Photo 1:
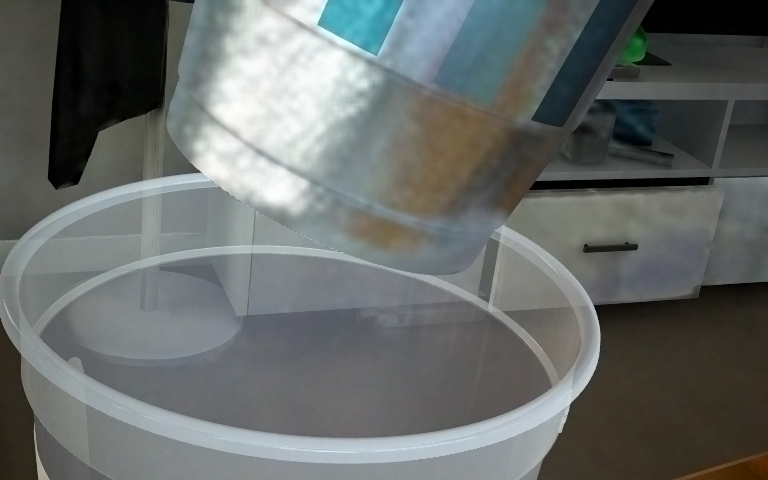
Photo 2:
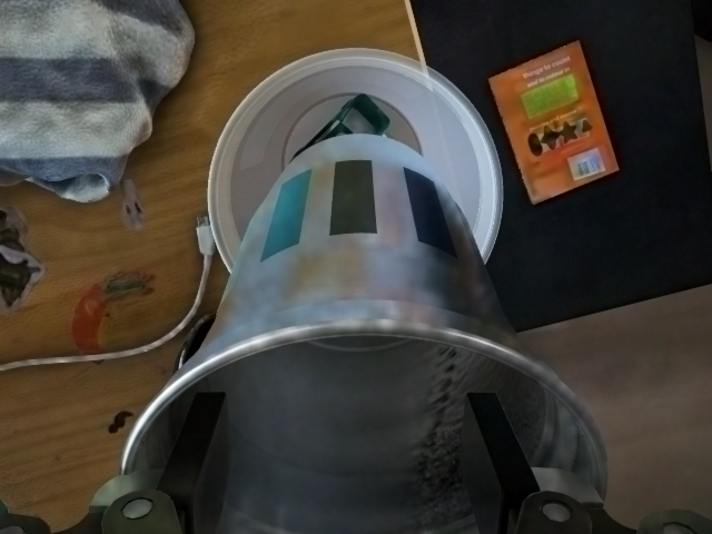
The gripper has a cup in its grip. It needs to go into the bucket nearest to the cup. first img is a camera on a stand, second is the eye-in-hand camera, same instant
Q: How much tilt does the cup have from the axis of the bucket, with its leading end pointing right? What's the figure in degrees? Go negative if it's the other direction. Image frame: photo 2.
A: 0

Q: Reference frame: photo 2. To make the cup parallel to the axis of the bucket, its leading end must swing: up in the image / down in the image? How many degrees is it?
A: down, 18°

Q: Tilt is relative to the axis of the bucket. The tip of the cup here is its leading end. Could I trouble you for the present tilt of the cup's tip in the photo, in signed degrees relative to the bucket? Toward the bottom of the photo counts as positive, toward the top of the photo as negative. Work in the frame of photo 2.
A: -18°

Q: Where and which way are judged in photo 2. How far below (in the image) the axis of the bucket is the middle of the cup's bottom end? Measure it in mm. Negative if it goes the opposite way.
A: 1.4

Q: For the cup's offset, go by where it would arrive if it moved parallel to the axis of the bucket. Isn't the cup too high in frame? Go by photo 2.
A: No
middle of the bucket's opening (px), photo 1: (307, 276)
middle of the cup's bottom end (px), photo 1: (322, 189)
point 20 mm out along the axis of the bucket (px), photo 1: (317, 182)
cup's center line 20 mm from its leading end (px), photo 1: (365, 95)
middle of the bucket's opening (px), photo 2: (355, 203)
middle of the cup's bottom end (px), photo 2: (357, 215)
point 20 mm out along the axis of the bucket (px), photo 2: (356, 212)
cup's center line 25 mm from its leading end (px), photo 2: (359, 251)
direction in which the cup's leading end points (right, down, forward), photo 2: [-0.02, -0.55, 0.84]
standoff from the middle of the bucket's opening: 18.3 mm
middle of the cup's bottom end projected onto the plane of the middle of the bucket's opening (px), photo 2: (357, 207)
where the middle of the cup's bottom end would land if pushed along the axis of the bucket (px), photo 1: (313, 275)
